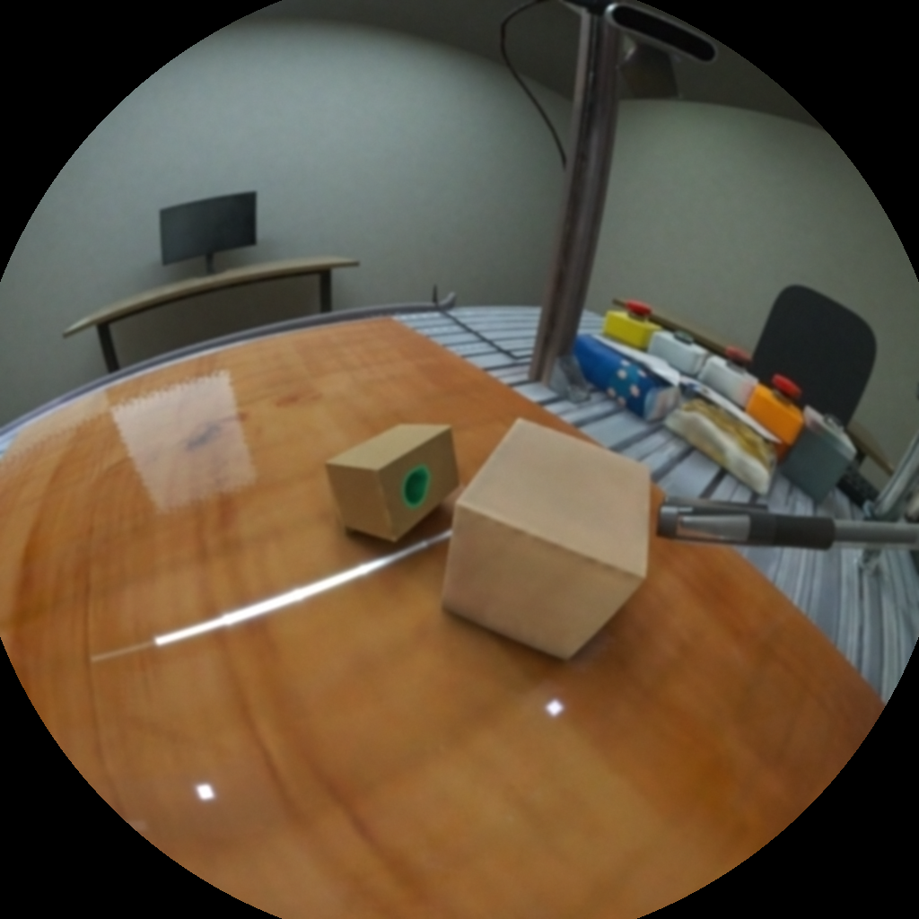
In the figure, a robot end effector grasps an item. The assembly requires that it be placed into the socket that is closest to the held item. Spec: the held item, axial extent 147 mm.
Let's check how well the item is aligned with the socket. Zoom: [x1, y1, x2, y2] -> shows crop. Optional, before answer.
[320, 270, 850, 800]
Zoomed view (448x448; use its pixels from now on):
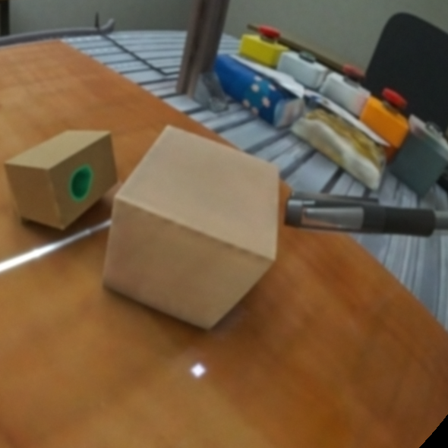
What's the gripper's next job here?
It's lined up and straight, so slide it straight in.
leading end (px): (285, 208)
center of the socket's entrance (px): (81, 182)
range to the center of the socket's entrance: 14.7 cm
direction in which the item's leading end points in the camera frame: [-0.86, -0.07, 0.50]
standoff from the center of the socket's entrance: 96.6 mm
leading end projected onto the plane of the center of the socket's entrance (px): (81, 182)
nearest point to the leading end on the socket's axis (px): (285, 208)
